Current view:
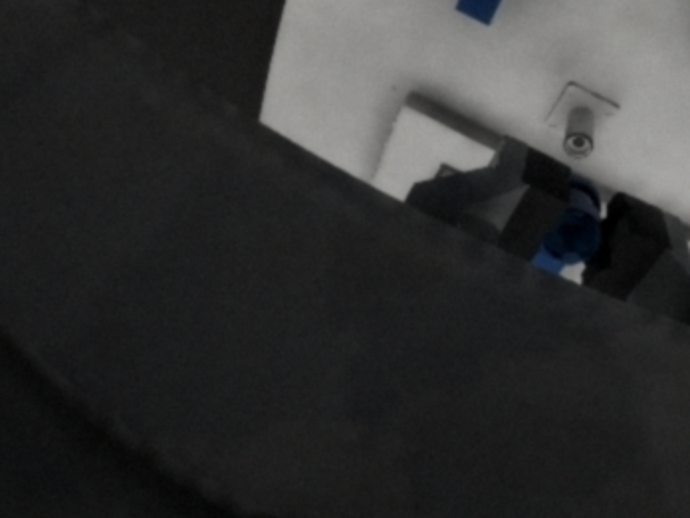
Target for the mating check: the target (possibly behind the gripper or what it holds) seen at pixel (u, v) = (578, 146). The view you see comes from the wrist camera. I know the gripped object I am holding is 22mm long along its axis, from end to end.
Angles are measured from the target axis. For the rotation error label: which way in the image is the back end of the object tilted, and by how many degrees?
Right, 4.4°

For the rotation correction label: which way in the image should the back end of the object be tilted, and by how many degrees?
Left, 4.4°

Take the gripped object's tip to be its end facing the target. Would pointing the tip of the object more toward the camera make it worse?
No

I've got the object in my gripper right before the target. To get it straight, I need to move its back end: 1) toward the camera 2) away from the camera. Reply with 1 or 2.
2

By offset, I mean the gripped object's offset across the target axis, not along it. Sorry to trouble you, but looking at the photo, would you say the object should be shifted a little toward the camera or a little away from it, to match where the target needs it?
away

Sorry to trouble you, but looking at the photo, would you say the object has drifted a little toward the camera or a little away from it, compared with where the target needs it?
toward

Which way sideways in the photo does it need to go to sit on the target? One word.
right
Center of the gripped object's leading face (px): [568, 202]
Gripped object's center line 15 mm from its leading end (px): [569, 237]
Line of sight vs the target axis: 33.9°
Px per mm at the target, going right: 3.6
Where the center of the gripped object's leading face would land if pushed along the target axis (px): [576, 131]
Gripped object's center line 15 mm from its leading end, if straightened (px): [562, 248]
